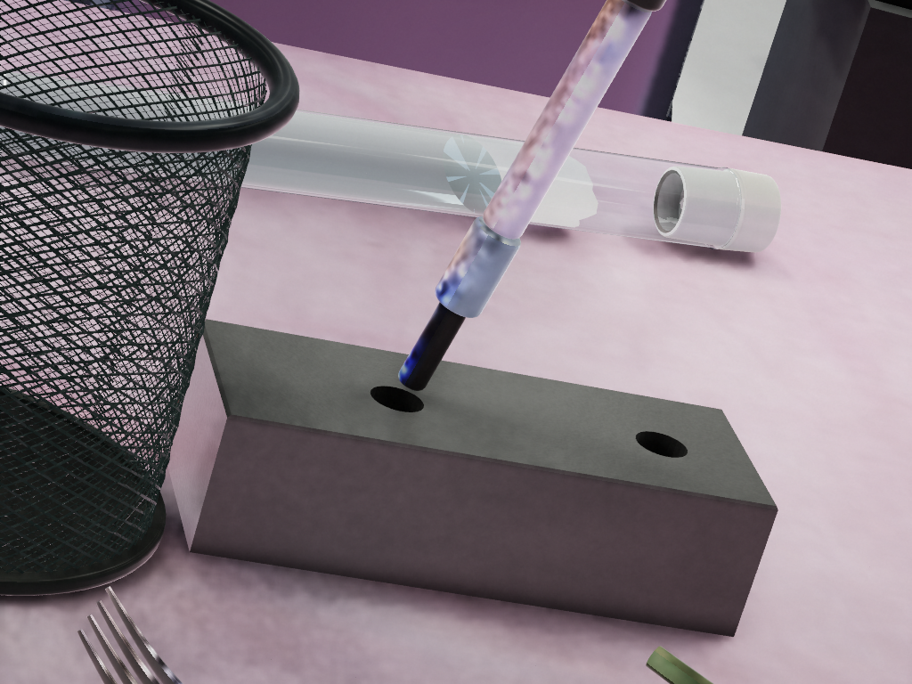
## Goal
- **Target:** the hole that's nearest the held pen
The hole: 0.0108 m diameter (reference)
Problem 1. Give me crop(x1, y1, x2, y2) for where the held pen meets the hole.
crop(290, 220, 540, 470)
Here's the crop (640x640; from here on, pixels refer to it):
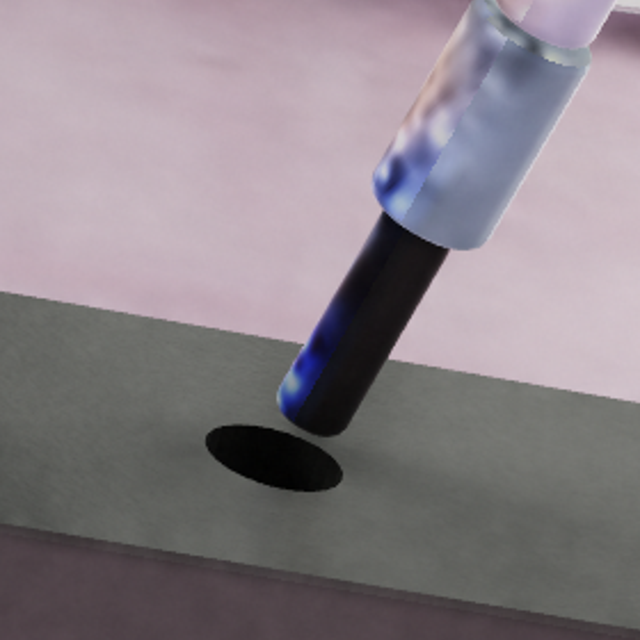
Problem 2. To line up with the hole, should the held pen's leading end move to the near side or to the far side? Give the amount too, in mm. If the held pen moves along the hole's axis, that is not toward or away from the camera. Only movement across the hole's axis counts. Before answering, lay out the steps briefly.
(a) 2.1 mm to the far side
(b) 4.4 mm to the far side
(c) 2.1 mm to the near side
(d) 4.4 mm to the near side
Leading end at (305, 420), hole at (274, 458)
Gap along the axis ≈ 1.9 mm
Pushed straight in, it lands at (299, 441)
Its miss has a component of 22.6 px to the far side
Scale that way ≈ 5.13 px/mm
Offset = 22.6 / 5.13 = 4.4 mm
So: d
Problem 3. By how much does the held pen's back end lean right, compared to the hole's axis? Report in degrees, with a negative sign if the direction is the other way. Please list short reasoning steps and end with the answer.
Leading end at (305, 420)
30 mm back along its center line: (491, 101)
If it were straight, that would be at (411, 69)
The difference has a component of 86.6 px right
At about 13.31 px/mm, that's 86.6 / 13.31 = 6.5 mm
Its back end leans asin(6.5 / 30) = 13° that way, so its leading end points left
So: +13
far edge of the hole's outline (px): (282, 431)
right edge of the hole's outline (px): (342, 478)
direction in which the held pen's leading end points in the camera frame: [-0.47, 0.81, 0.36]
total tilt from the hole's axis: 13°
